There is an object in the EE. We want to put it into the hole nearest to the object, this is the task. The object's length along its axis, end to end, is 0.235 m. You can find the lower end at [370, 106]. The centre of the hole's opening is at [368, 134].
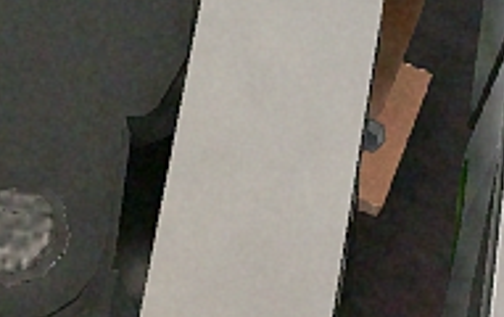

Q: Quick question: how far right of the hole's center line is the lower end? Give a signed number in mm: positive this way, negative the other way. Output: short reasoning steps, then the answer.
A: Lower end at [370, 106], hole at [368, 134]
Gap along the axis ≈ 0.9 mm
Pushed straight in, it lands at [370, 107]
Its miss has a component of 2.0 px right
Scale that way ≈ 5.44 px/mm
Offset = 2.0 / 5.44 = 0.4 mm
So: +0.4
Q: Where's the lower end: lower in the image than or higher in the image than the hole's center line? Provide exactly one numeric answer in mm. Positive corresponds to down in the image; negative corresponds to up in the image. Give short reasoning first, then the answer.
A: Lower end at [370, 106], hole at [368, 134]
Gap along the axis ≈ 0.9 mm
Pushed straight in, it lands at [370, 107]
Its miss has a component of 27.5 px up in the image
Scale that way ≈ 5.42 px/mm
Offset = 27.5 / 5.42 = 5.1 mm
So: -5.1
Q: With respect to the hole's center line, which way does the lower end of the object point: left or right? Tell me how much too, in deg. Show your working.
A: Lower end at [370, 106]
50 mm back along its center line: [380, 66]
If it were straight, that would be at [385, 68]
The difference has a component of 5.2 px left
At about 6.4 px/mm, that's 5.2 / 6.4 = 0.8 mm
Its top leans asin(0.8 / 50) = 1° that way, so its lower end points right
So: 1° right
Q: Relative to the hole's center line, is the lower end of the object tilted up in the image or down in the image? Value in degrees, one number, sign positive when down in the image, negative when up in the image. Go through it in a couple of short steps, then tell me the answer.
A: Lower end at [370, 106]
50 mm back along its center line: [380, 66]
If it were straight, that would be at [385, 68]
The difference has a component of 2.1 px up in the image
At about 6.35 px/mm, that's 2.1 / 6.35 = 0.3 mm
Its top leans asin(0.3 / 50) = 0° that way
So: 0
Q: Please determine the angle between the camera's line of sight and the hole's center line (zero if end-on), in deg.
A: 6
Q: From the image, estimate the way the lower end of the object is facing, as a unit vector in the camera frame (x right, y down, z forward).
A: [-0.06, 0.15, 0.99]
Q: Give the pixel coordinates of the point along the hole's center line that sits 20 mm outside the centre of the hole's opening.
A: [373, 122]
